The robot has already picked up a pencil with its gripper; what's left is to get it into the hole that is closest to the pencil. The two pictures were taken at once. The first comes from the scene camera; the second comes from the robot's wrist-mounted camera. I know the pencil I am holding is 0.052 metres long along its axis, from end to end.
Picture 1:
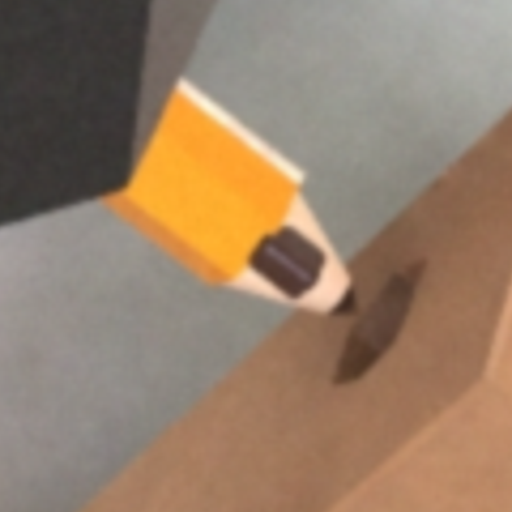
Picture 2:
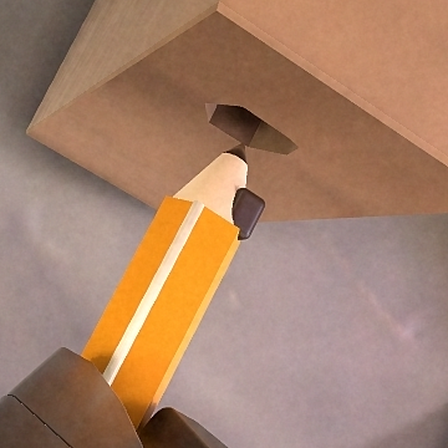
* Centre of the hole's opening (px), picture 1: (379, 323)
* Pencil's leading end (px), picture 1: (362, 316)
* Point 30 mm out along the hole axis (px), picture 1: (34, 95)
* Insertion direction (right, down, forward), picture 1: [0.80, 0.56, 0.24]
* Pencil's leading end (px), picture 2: (244, 141)
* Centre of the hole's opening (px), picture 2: (248, 129)
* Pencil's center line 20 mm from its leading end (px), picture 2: (161, 300)
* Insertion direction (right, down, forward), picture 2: [0.45, -0.89, 0.09]
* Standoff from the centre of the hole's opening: 1 mm
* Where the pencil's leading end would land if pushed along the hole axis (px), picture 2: (249, 130)
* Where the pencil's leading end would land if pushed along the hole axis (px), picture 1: (377, 326)

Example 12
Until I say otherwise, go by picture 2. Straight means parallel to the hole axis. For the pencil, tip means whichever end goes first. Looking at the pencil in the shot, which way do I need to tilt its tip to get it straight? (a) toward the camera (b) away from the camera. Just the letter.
a

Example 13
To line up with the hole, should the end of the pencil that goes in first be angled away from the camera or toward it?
toward

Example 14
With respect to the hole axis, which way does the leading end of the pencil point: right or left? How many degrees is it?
0.8° right

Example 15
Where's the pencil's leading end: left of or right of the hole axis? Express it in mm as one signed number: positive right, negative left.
0

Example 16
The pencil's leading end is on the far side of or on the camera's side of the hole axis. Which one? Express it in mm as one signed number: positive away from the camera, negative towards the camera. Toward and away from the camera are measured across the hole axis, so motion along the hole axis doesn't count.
0
